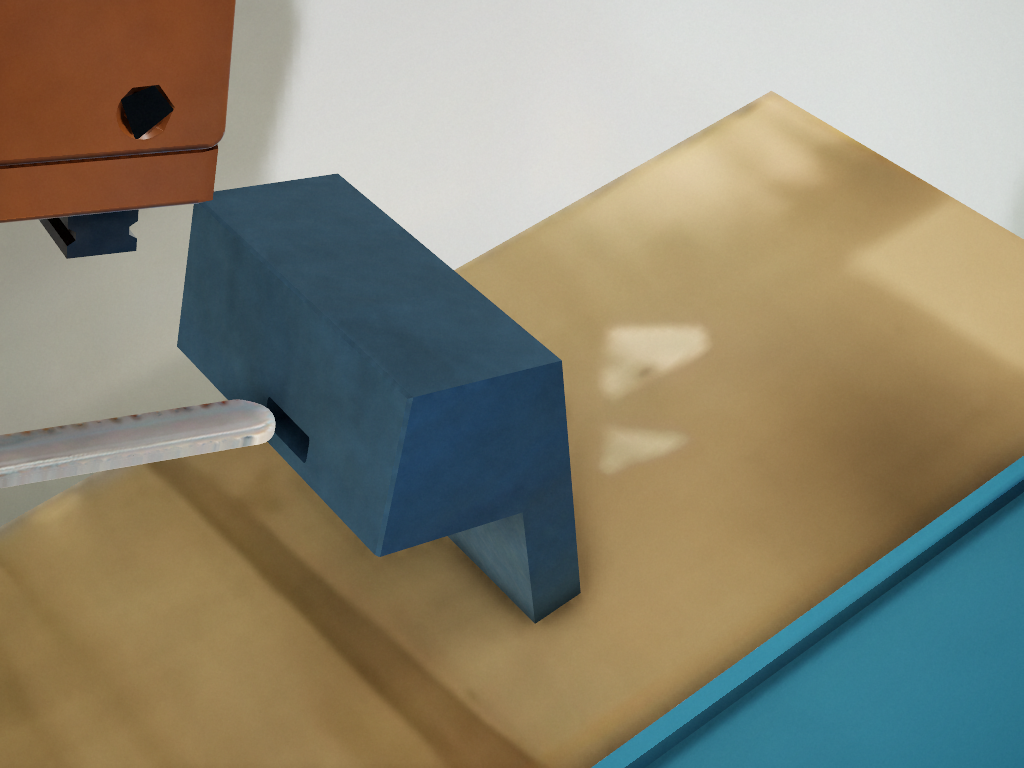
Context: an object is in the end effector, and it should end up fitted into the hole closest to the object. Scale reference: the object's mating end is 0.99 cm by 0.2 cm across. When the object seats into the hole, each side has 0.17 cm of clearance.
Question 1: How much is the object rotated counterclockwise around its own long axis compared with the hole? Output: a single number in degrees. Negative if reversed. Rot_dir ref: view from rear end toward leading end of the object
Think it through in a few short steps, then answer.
Across its leading end, its midline runs from [265, 405] to [281, 432]
Matched to the hole, that would run from [265, 407] to [281, 430]
So it's rolled about 8° clockwise
Final answer: -8
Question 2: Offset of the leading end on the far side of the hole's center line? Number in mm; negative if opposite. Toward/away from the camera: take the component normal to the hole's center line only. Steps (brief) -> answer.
Leading end at [273, 418], hole at [286, 429]
Gap along the axis ≈ 0.3 mm
Pushed straight in, it lands at [275, 418]
Its miss has a component of 8.5 px farther from the camera
Scale that way ≈ 2.95 px/mm
Offset = 8.5 / 2.95 = 2.9 mm
Final answer: 2.9
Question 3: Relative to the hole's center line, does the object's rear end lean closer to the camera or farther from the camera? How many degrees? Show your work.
If it were straight, the object would be seen about 61° from end-on
It's seen about 67° from end-on
Its rear end leans 67 - 61 = 6° farther from the camera, so its leading end points closer to the camera
Final answer: farther, 6 degrees
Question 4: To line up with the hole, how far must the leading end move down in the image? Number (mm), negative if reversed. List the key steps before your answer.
Leading end at [273, 418], hole at [286, 429]
Gap along the axis ≈ 0.3 mm
Pushed straight in, it lands at [275, 418]
Its miss has a component of 13.7 px up in the image
Scale that way ≈ 5.93 px/mm
Offset = 13.7 / 5.93 = 2.3 mm
Final answer: 2.3
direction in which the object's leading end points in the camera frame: [0.84, -0.14, 0.52]
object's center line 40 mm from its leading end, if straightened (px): [52, 472]
